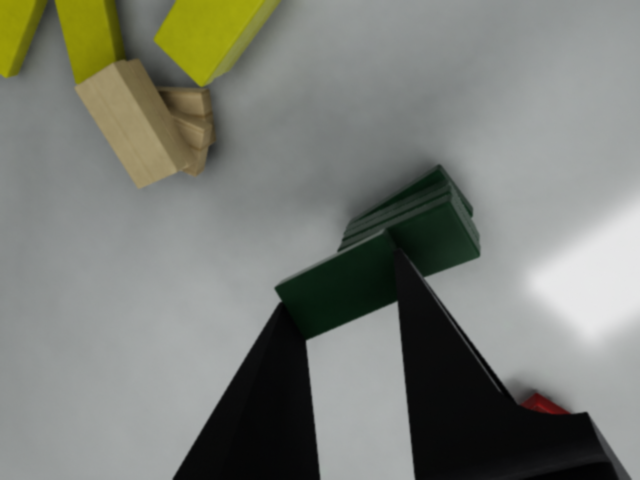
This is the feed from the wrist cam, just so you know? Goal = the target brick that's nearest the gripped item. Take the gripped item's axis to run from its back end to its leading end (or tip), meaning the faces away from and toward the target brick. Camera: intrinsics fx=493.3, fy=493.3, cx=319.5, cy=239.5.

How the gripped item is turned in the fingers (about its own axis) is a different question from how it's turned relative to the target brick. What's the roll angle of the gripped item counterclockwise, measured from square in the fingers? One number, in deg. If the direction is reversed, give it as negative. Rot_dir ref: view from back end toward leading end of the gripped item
1
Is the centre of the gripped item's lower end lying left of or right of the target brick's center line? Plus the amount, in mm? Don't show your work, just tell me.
Left, 14.5 mm
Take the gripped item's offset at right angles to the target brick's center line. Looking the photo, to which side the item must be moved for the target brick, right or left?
Right
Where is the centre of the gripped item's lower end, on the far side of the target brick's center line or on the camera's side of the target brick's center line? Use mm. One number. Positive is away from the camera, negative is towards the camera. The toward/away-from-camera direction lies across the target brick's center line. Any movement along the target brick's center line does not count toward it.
14.2
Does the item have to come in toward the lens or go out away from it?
in
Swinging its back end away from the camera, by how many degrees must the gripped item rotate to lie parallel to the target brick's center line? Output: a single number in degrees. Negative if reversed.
12
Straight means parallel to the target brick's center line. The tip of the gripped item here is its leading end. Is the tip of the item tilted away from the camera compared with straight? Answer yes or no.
yes
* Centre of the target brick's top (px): (404, 254)
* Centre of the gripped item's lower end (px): (346, 282)
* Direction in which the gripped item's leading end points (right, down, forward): [0.29, -0.29, 0.91]
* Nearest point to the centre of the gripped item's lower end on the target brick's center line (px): (401, 265)
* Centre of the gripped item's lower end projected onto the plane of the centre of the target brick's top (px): (351, 272)
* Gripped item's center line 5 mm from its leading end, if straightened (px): (343, 291)
